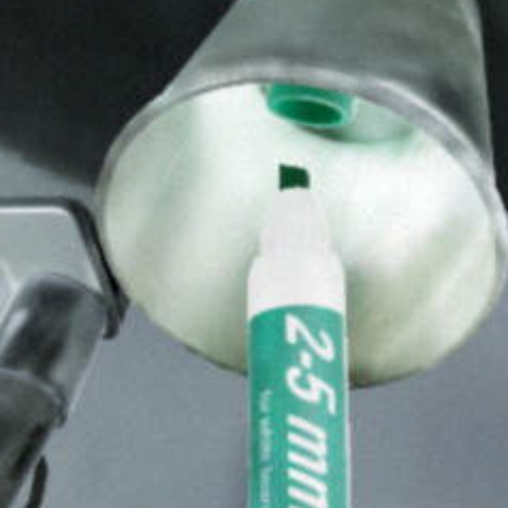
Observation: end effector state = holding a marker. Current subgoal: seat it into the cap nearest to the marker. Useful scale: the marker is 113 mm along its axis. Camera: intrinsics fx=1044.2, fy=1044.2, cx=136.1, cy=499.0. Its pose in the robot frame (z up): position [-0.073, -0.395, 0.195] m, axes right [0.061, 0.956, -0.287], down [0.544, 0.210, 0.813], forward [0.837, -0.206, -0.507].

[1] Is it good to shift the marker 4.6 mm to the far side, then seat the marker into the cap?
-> Not yet. Tilt the marker's back end 11.5° left and 15.2° to the far side, pivoting on its leading end. Then make that move, and guide it straight in.
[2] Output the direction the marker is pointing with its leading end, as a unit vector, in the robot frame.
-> [-0.35, -0.23, -0.91]
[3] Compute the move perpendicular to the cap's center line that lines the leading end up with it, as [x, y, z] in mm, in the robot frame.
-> [3.9, 0.7, -2.7]
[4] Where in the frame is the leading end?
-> [290, 164]
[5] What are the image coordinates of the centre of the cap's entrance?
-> [308, 112]
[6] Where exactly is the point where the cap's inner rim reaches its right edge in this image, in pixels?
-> [342, 117]
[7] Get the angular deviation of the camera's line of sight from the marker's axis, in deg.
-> 59.7°
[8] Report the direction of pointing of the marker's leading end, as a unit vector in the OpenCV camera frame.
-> [0.02, -0.98, 0.22]
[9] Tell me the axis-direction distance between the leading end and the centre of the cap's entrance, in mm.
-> 11.4 mm
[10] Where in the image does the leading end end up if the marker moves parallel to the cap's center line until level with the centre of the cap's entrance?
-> [303, 102]
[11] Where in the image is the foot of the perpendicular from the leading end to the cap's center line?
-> [295, 173]
